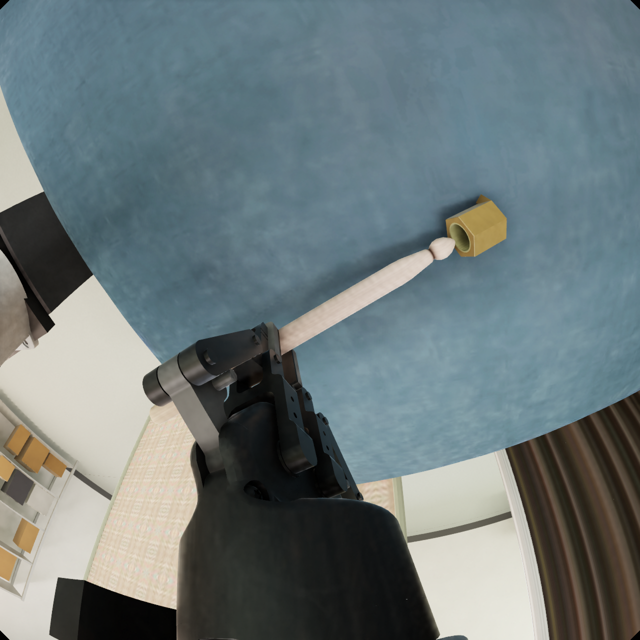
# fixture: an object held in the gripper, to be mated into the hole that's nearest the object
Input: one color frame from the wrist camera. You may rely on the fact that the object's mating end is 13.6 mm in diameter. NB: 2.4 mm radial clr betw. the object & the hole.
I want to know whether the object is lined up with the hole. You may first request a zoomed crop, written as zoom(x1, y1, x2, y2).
zoom(390, 200, 500, 310)
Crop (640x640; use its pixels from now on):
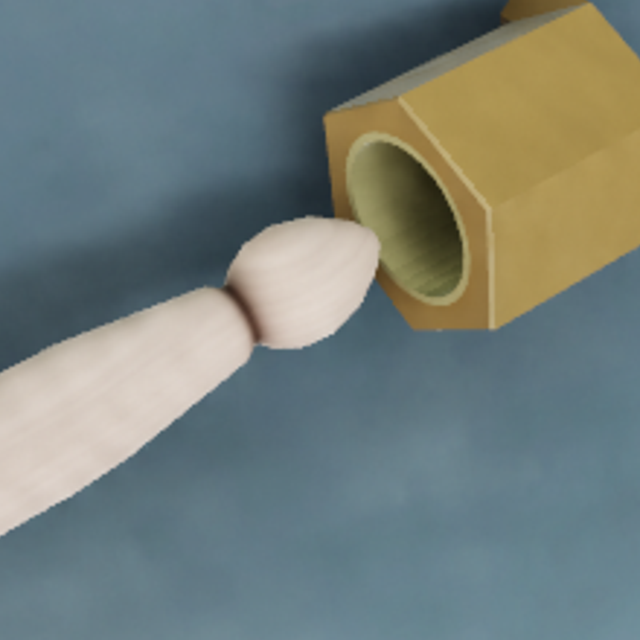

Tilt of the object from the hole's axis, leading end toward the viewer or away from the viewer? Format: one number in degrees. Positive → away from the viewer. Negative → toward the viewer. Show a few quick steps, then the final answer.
If it were straight, the object would be seen about 59° from end-on
It's seen about 65° from end-on
Its rear end leans 65 - 59 = 6° away from the viewer, so its leading end points toward the viewer
Final answer: -6

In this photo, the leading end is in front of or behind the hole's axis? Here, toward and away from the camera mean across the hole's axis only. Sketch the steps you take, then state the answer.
Leading end at (375, 237), hole at (406, 219)
Gap along the axis ≈ 0.3 mm
Pushed straight in, it lands at (376, 236)
Its miss has a component of 33.7 px away from the viewer
Scale that way ≈ 4.58 px/mm
Offset = 33.7 / 4.58 = 7.4 mm
Final answer: Behind

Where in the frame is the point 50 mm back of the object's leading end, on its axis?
(9, 454)

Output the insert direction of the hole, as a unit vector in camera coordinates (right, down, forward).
[0.88, -0.48, 0.03]

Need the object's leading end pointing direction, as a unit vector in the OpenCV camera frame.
[0.86, -0.51, -0.07]

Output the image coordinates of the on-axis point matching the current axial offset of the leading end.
(404, 220)

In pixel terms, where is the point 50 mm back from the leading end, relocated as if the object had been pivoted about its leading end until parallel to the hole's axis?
(11, 432)
